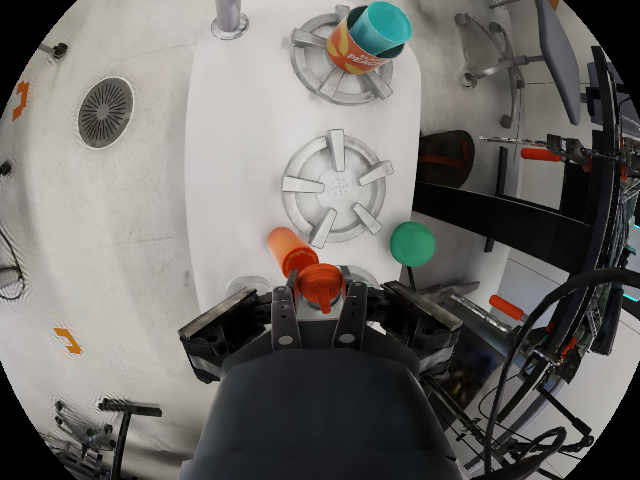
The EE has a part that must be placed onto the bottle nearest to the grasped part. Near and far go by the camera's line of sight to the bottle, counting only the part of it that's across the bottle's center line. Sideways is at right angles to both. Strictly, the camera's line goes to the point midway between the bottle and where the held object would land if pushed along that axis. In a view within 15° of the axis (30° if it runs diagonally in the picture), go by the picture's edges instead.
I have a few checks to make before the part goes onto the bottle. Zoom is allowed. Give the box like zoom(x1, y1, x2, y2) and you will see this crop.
zoom(250, 230, 350, 330)
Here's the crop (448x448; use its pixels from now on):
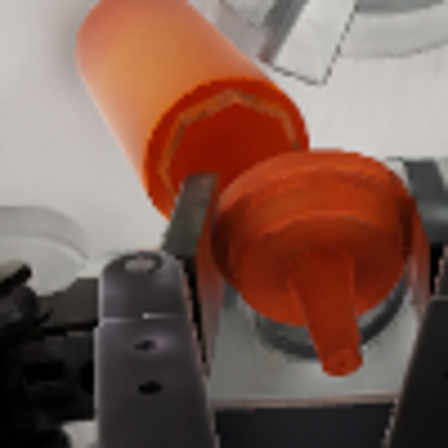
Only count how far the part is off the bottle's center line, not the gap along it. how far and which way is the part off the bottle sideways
6.6 mm right
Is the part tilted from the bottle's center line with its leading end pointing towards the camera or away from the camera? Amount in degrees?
Towards, 10°
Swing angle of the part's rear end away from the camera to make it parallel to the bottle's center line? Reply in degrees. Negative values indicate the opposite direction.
-10
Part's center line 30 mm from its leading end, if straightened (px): [375, 316]
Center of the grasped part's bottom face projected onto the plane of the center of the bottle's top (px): [263, 149]
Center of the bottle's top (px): [234, 166]
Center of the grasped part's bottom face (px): [312, 222]
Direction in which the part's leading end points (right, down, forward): [-0.09, -0.59, 0.80]
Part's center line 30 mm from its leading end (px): [330, 364]
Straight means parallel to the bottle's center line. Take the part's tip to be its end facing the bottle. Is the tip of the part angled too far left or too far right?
Too far right
